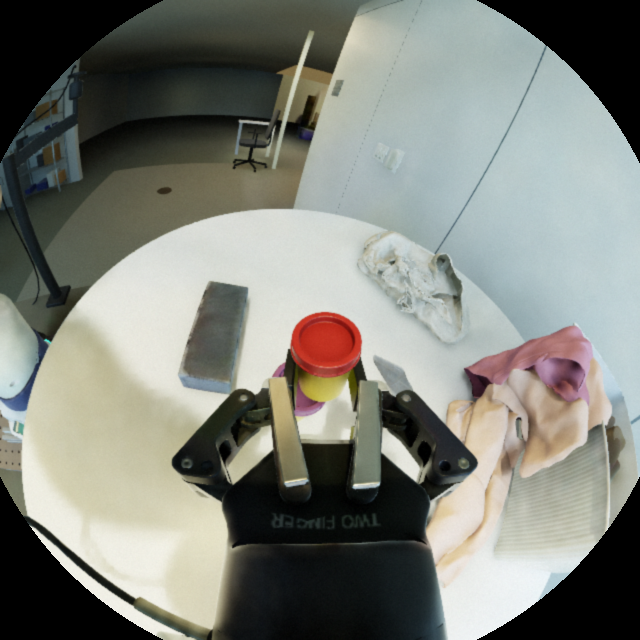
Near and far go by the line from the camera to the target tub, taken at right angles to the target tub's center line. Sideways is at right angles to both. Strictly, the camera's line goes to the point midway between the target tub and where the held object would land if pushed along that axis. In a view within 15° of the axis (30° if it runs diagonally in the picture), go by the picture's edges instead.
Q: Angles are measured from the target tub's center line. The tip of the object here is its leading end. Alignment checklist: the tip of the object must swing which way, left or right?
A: left

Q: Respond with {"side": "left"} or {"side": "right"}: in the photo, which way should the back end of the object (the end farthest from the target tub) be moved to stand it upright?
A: {"side": "right"}

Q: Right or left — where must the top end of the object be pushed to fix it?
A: It must be pushed to the right.

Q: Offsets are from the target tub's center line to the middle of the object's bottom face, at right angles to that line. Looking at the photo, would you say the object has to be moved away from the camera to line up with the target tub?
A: No

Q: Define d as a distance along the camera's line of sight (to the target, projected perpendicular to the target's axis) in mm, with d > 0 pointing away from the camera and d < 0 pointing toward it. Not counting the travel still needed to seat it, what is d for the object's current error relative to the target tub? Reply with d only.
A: 7

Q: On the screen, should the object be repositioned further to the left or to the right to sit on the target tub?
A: It should be repositioned further to the left.
